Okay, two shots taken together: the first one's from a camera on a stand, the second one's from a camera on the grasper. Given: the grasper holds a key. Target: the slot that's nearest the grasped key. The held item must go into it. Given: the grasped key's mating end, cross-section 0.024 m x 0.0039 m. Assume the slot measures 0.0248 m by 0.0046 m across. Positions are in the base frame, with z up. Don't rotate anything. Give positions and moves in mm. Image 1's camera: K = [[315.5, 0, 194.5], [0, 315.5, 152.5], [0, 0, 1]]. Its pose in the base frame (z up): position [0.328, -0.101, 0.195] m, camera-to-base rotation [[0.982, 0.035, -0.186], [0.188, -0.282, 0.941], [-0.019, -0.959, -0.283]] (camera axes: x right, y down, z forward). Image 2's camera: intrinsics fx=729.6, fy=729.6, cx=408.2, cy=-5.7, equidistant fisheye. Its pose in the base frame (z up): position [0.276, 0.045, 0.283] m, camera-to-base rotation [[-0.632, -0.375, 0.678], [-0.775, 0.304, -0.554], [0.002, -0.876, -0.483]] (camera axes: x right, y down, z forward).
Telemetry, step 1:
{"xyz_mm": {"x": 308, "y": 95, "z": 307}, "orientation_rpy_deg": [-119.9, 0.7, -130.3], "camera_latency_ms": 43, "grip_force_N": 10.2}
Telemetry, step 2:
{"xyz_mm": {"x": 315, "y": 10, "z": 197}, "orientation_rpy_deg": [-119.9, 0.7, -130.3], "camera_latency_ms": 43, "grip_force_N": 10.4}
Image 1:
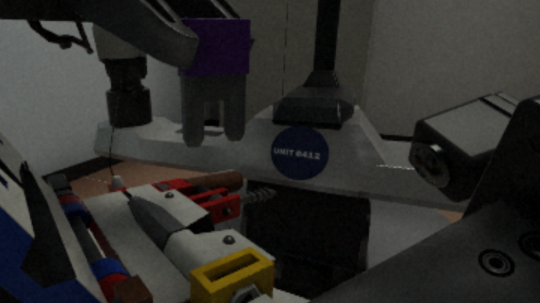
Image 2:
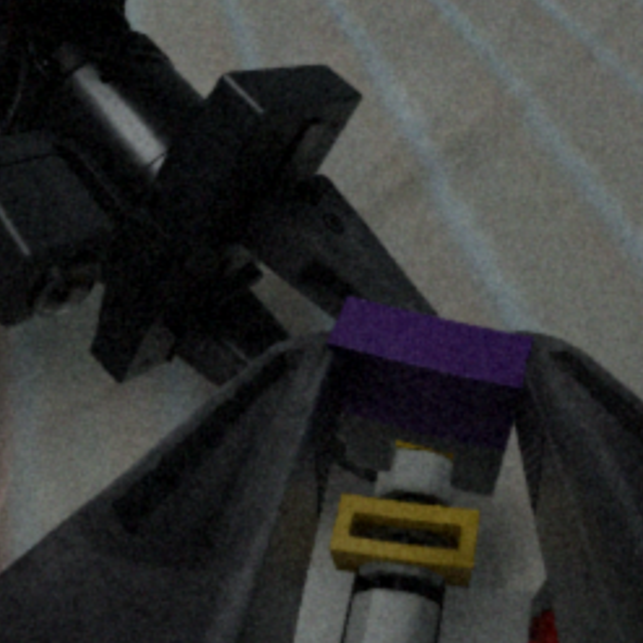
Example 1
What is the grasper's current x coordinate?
315 mm

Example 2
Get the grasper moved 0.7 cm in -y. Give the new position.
{"x": 315, "y": 3, "z": 197}

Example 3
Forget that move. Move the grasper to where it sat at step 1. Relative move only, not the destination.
{"x": -7, "y": 85, "z": 110}

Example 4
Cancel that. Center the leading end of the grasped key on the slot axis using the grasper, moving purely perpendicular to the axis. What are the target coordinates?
{"x": 322, "y": 8, "z": 197}
